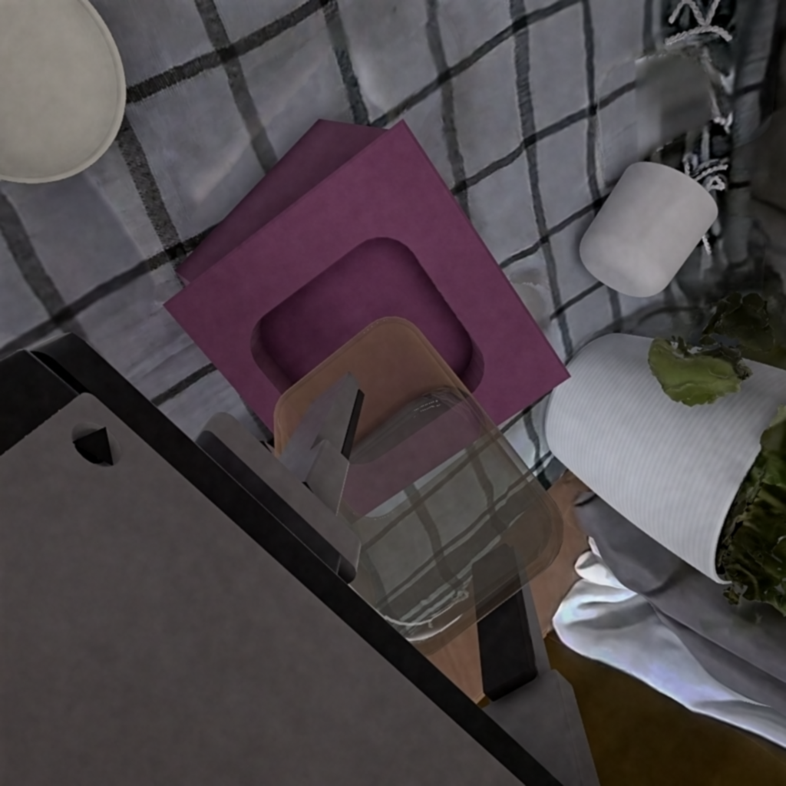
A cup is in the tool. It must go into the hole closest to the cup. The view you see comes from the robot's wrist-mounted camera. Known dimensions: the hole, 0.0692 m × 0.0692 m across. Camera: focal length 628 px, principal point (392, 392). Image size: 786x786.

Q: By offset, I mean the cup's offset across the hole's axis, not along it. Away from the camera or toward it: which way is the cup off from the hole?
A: away
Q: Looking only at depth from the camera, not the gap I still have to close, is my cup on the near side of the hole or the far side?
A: It's on the far side.
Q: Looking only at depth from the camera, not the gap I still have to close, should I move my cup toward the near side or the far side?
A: Toward the near side.
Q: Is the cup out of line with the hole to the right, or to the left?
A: right
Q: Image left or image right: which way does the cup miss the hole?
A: Image right
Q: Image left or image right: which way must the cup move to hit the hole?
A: Image left
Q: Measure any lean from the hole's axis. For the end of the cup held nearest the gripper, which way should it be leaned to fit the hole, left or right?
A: left
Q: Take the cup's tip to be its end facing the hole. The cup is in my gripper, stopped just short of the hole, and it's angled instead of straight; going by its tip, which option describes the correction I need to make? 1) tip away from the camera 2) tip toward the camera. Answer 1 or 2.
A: 2
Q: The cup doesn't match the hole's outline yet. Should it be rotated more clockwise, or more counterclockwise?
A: It should be rotated more clockwise.
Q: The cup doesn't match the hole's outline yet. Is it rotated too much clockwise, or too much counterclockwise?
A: It's rotated too much counterclockwise.
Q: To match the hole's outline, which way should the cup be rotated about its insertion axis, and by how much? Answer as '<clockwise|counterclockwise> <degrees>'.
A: clockwise 2
